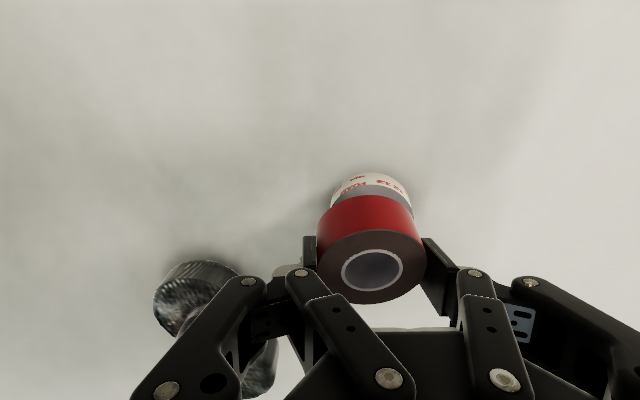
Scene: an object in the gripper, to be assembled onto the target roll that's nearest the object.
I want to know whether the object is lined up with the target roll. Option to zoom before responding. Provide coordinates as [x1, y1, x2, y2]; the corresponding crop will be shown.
[260, 130, 440, 310]
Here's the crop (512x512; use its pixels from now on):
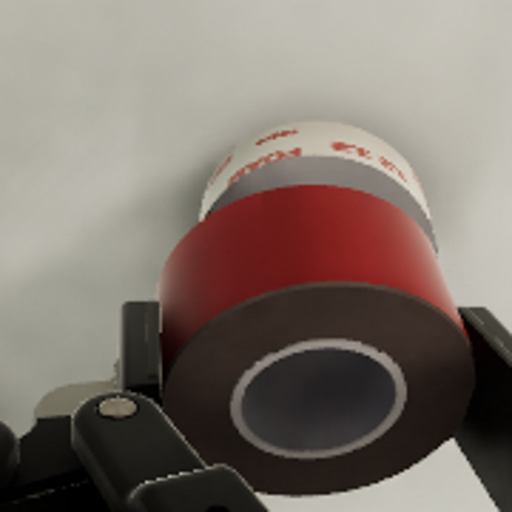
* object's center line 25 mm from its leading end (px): (319, 400)
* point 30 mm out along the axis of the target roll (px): (318, 360)
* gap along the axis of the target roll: 6.1 mm
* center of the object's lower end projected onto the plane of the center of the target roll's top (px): (297, 279)
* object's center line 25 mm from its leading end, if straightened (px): (299, 381)
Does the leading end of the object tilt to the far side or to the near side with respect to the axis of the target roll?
near side
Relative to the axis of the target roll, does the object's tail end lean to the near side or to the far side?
far side
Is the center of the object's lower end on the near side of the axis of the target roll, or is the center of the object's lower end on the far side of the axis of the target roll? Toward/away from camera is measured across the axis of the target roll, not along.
far side
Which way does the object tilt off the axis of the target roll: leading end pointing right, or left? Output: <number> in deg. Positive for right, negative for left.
-7
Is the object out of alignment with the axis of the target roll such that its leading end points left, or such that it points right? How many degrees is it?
left, 7 degrees
